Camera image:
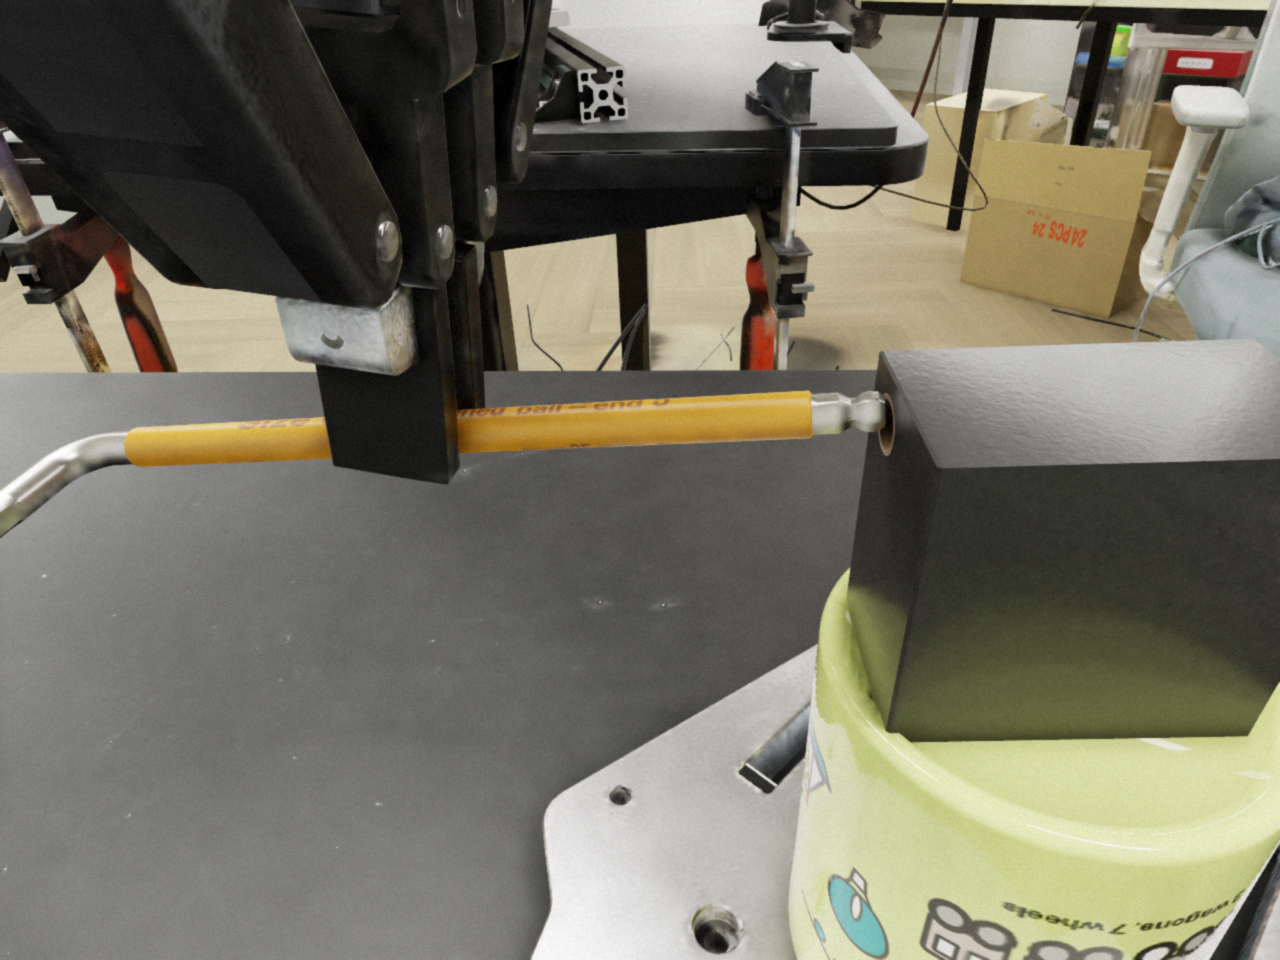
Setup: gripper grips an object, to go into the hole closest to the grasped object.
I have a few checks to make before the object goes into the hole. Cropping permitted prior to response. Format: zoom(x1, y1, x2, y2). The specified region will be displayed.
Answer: zoom(730, 290, 980, 540)
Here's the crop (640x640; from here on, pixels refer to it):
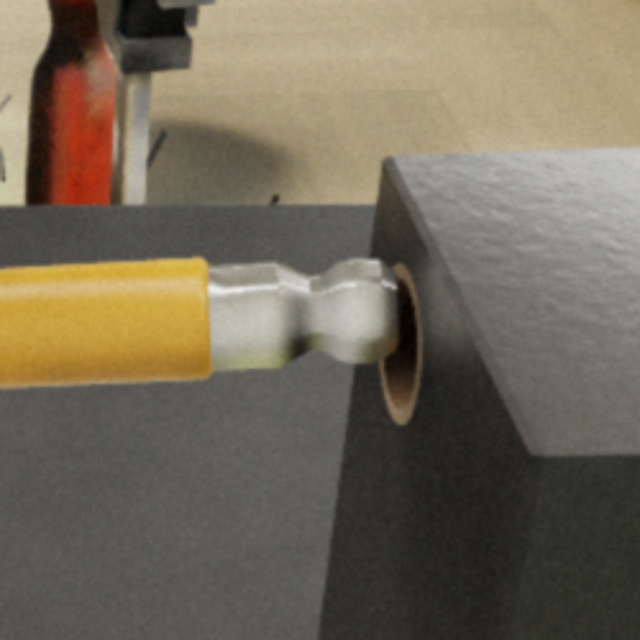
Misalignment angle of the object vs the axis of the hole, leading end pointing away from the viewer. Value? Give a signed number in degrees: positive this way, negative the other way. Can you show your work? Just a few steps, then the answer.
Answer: If it were straight, the object would be seen about 75° from end-on
It's seen about 86° from end-on
Its rear end leans 86 - 75 = 11° away from the viewer, so its leading end points toward the viewer
=> -11
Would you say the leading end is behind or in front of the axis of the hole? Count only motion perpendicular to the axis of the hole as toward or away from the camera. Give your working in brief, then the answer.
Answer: Leading end at [397, 309], hole at [399, 344]
Gap along the axis ≈ 0.9 mm
Pushed straight in, it lands at [412, 308]
Its miss has a component of 12.9 px toward the viewer
Scale that way ≈ 4.22 px/mm
Offset = 12.9 / 4.22 = 3.1 mm
=> In front
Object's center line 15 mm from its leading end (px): [153, 321]
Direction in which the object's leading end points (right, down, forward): [0.98, -0.04, -0.22]
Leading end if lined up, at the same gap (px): [385, 344]
